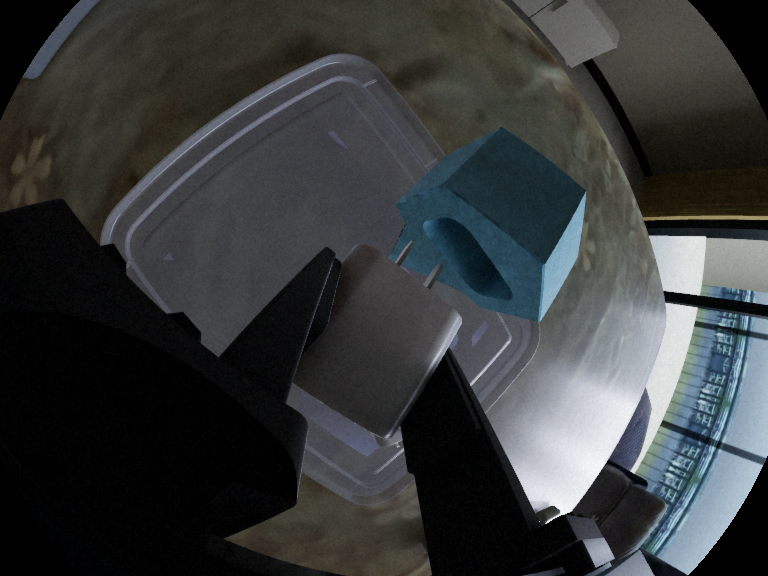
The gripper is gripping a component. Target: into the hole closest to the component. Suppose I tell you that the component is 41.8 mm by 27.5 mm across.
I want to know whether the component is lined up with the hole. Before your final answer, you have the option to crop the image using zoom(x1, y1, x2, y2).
zoom(210, 30, 640, 460)
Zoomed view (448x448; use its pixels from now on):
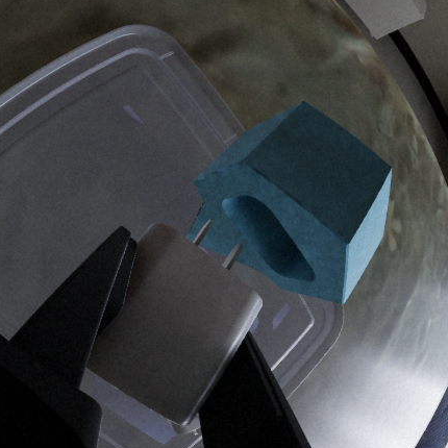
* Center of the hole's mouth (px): [268, 241]
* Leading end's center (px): [225, 232]
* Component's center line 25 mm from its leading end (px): [185, 293]
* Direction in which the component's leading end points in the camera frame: [0.54, -0.79, 0.30]
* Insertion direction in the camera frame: [0.66, -0.73, 0.17]
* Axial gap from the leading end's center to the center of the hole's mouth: 12.8 mm
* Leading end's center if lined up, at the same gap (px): [248, 265]
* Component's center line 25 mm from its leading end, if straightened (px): [175, 288]
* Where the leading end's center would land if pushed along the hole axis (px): [248, 207]

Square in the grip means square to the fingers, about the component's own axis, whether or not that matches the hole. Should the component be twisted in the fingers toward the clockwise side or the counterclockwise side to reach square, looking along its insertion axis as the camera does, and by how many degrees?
the clockwise side, 10 degrees

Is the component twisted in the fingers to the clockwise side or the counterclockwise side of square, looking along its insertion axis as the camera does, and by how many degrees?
the counterclockwise side, 10 degrees

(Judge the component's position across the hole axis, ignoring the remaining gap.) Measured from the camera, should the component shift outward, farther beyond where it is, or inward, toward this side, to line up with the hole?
Outward

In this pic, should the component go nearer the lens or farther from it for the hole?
Farther

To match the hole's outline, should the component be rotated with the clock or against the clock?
with

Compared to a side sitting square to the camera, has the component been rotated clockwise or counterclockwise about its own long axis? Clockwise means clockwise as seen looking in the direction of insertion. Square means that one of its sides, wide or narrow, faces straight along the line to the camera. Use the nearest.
Clockwise

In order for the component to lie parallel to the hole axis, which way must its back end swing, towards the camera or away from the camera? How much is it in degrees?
7° away

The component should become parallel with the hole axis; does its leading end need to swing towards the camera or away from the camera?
Towards

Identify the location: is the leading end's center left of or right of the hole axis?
Left

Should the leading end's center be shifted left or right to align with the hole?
Right
